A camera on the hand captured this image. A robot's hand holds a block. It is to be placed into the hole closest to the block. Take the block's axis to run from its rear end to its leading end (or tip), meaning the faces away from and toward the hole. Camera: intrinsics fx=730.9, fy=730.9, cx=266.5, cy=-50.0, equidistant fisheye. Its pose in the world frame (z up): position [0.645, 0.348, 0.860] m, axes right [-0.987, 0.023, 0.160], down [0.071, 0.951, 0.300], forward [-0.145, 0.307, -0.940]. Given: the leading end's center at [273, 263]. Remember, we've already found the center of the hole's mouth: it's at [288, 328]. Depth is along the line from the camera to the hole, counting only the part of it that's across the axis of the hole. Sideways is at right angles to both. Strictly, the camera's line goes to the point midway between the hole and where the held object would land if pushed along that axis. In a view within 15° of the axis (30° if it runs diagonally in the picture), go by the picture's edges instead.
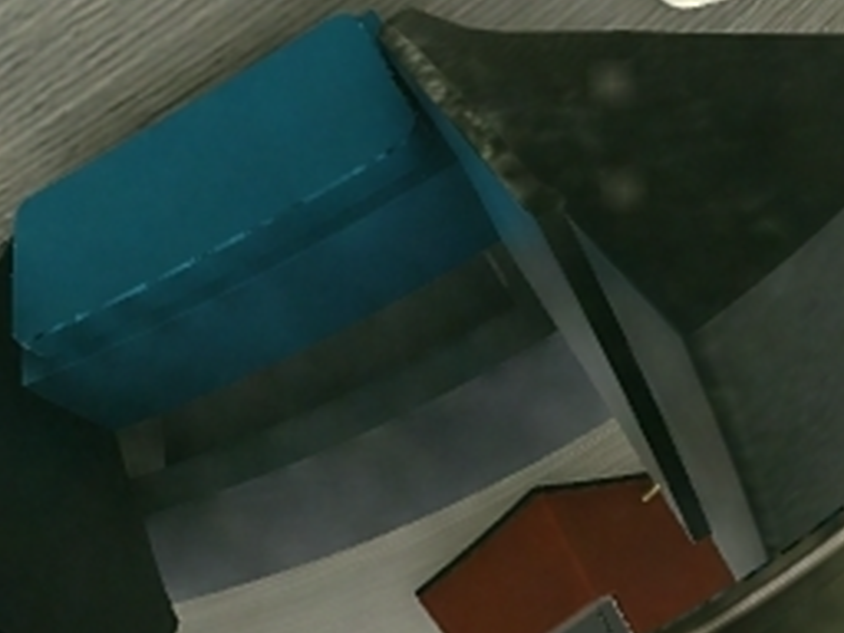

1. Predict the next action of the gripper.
Tilt the block's rear end 6° right and 9° away from the camera, pivoting on its leading end. Shift the block 4.6 mm left. Then guide it straight in.

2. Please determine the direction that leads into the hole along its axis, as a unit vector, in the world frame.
[-0.45, 0.89, 0.00]

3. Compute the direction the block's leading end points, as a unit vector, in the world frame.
[-0.50, 0.85, -0.18]

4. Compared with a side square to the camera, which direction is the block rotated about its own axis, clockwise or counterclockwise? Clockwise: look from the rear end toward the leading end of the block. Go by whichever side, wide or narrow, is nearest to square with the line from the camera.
Clockwise

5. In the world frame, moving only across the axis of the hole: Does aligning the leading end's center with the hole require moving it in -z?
No

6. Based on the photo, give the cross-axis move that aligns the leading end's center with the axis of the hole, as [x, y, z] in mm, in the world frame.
[4.0, 2.0, 1.2]
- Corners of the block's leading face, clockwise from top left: [96, 272], [420, 89], [513, 233], [112, 433]
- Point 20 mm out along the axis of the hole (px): [224, 253]
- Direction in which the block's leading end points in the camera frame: [0.48, 0.72, 0.50]
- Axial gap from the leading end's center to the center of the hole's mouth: 12.9 mm
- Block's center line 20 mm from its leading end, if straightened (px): [204, 173]
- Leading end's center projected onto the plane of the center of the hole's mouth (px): [311, 311]
